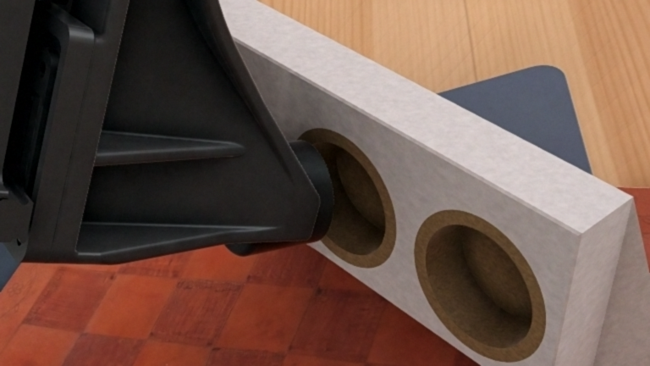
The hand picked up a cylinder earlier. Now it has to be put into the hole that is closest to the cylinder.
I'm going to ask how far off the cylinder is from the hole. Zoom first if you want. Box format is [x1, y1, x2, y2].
[220, 40, 460, 280]
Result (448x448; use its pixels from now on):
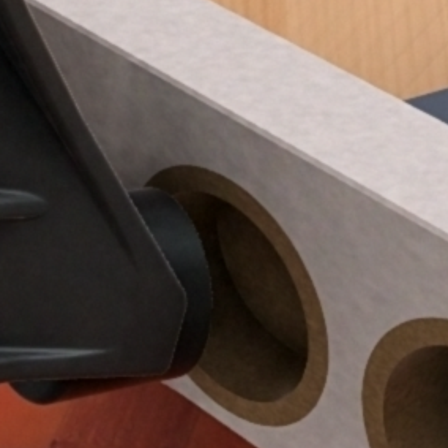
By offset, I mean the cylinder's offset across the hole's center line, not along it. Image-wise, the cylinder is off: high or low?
High
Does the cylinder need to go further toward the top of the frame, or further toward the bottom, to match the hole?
Further toward the bottom
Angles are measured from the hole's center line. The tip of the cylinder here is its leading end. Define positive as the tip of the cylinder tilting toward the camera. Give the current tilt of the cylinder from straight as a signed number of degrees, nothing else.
2
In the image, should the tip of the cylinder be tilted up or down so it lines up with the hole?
up
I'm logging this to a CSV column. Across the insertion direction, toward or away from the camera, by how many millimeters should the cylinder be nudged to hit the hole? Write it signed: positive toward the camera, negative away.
4
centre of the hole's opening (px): x=225, y=298
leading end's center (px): x=162, y=282
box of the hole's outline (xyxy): [148, 191, 308, 402]
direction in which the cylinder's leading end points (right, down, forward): [0.85, -0.14, 0.51]
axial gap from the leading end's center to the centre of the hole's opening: 6 mm
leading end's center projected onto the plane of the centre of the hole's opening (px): x=191, y=266
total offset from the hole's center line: 8 mm
